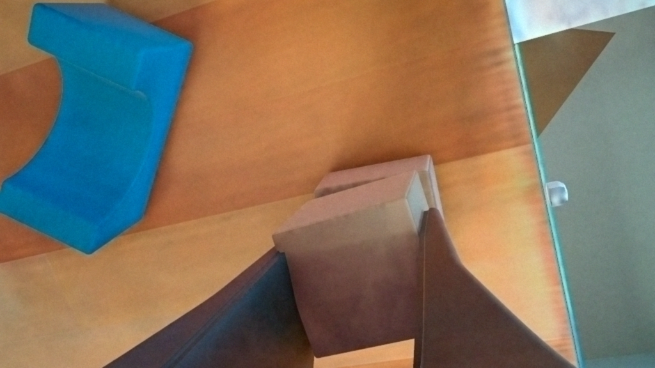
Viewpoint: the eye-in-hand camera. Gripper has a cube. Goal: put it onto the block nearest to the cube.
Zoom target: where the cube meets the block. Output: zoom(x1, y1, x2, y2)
zoom(280, 88, 560, 368)
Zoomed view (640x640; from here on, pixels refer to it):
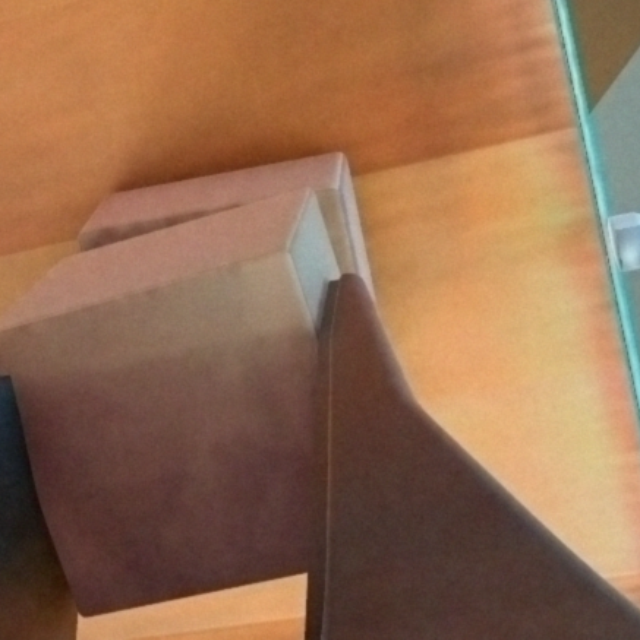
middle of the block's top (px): [231, 329]
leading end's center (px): [223, 344]
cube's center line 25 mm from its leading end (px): [186, 426]
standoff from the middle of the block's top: 4.1 mm
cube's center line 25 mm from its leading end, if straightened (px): [190, 452]
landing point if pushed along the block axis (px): [227, 330]

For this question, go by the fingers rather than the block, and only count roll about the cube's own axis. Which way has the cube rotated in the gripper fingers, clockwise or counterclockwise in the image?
Counterclockwise

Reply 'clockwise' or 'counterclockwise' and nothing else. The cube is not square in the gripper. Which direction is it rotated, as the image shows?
counterclockwise

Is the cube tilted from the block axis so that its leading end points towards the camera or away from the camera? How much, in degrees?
away, 5°

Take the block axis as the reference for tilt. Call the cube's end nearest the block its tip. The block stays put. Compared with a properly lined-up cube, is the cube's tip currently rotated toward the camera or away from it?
The tip is rotated 5° away from the camera.

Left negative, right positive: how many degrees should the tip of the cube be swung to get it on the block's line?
-2°

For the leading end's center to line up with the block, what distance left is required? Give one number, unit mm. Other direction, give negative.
-0.4

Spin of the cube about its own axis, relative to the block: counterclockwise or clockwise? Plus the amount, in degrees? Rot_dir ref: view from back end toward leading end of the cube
counterclockwise, 6°

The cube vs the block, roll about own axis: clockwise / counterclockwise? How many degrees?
counterclockwise, 6°
